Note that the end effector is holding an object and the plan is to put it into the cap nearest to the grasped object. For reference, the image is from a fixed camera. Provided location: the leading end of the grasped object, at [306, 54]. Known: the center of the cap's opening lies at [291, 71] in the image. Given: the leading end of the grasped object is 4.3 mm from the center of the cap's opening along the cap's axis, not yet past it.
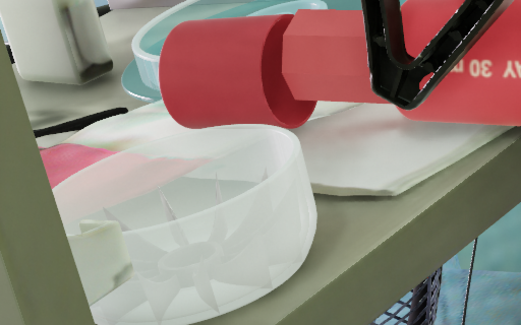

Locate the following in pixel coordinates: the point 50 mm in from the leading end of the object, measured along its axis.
[458, 59]
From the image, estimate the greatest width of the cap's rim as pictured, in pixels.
108 px
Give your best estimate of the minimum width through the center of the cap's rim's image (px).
58 px
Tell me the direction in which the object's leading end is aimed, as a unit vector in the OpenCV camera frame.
[-0.84, -0.06, 0.54]
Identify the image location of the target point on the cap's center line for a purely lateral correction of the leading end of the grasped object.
[303, 70]
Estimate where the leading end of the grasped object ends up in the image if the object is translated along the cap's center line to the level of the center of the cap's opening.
[294, 55]
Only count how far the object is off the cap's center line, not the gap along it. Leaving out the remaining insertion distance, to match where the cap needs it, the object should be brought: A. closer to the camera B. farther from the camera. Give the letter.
A
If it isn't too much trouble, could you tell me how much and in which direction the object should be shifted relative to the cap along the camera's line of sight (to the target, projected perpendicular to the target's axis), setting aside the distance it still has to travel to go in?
1.8 mm toward the camera
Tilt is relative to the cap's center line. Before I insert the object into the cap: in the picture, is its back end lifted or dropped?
Dropped
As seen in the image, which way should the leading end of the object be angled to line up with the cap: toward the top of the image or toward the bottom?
bottom
